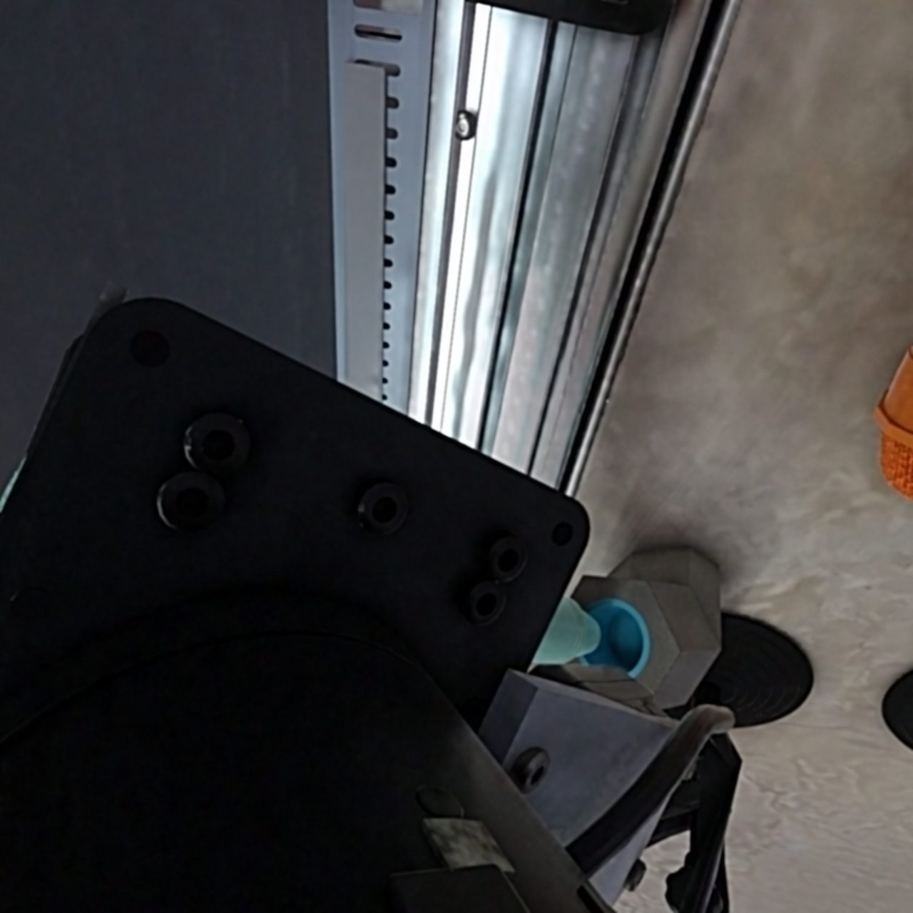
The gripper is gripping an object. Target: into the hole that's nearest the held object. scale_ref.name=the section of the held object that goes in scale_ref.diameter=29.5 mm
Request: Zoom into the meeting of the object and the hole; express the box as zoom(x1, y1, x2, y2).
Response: zoom(470, 540, 650, 720)
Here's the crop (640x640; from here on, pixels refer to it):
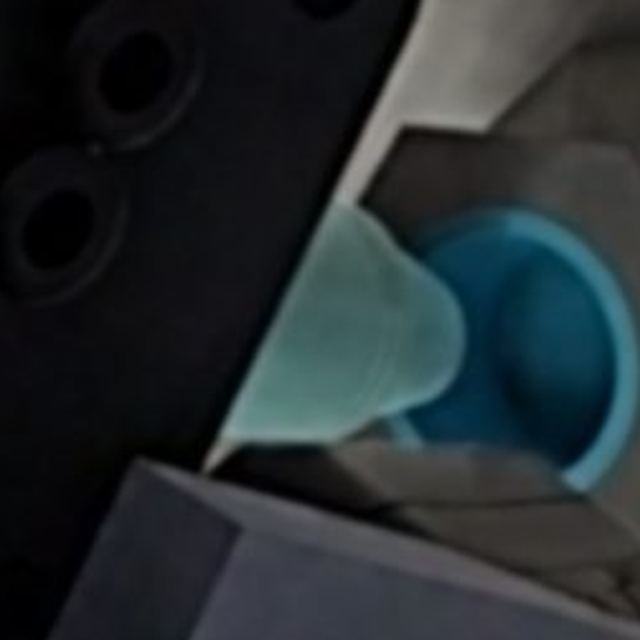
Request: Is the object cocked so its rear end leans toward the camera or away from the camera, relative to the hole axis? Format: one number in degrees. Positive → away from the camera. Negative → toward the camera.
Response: -2
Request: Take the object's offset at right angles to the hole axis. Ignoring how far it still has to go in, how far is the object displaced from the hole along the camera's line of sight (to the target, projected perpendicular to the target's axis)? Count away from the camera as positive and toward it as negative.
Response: +12 mm
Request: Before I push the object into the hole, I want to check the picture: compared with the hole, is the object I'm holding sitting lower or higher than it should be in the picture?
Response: higher
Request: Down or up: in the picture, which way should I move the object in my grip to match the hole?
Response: down
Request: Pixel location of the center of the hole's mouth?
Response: (499, 357)
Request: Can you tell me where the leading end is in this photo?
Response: (409, 336)
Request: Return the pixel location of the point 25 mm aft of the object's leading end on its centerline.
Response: (314, 317)
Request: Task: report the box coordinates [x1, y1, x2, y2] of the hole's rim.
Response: [389, 230, 617, 487]
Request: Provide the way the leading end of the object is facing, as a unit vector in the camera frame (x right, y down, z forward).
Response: [0.62, 0.30, 0.73]
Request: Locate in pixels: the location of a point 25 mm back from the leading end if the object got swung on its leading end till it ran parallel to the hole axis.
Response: (309, 337)
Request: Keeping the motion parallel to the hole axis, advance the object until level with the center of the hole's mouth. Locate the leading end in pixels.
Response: (413, 336)
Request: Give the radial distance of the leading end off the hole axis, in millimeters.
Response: 12 mm
